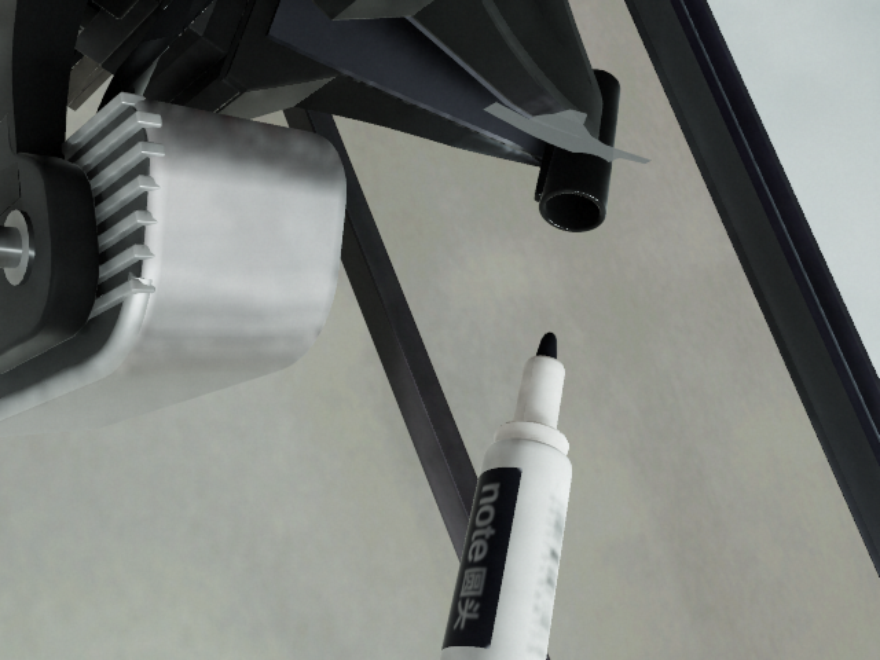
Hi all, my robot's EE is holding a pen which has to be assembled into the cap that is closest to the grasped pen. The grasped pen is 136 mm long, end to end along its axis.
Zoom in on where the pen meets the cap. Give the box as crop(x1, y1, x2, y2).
crop(420, 60, 870, 510)
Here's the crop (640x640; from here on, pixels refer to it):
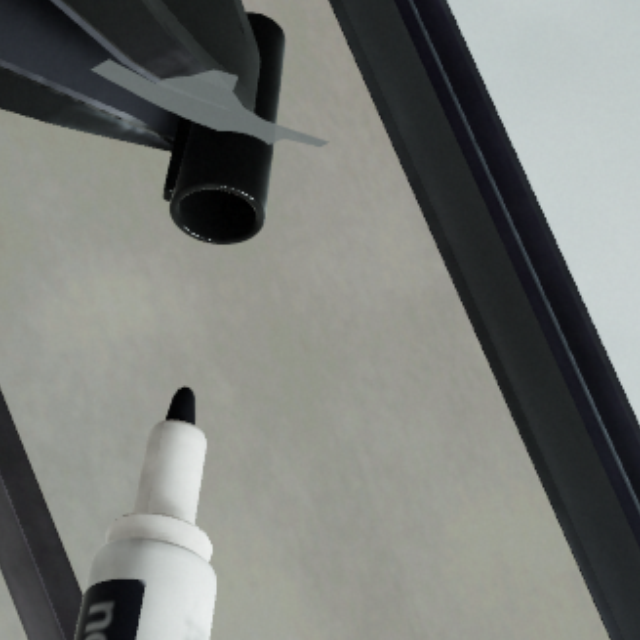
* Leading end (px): (186, 388)
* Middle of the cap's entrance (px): (216, 216)
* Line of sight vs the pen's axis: 54 deg
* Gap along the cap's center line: 34.5 mm
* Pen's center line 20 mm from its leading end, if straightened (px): (159, 529)
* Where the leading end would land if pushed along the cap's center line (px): (225, 181)

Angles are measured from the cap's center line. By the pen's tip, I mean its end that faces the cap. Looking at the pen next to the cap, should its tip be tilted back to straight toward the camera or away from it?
Its tip should be tilted back toward the camera.

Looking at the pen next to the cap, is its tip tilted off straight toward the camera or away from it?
Its tip is tilted off away from the camera.

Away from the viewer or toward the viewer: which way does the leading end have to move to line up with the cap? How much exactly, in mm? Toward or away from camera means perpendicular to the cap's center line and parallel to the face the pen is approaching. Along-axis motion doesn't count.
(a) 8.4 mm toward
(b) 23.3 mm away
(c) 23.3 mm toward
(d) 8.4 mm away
d

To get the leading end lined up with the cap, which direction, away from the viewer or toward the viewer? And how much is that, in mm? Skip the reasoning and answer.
8.4 mm away
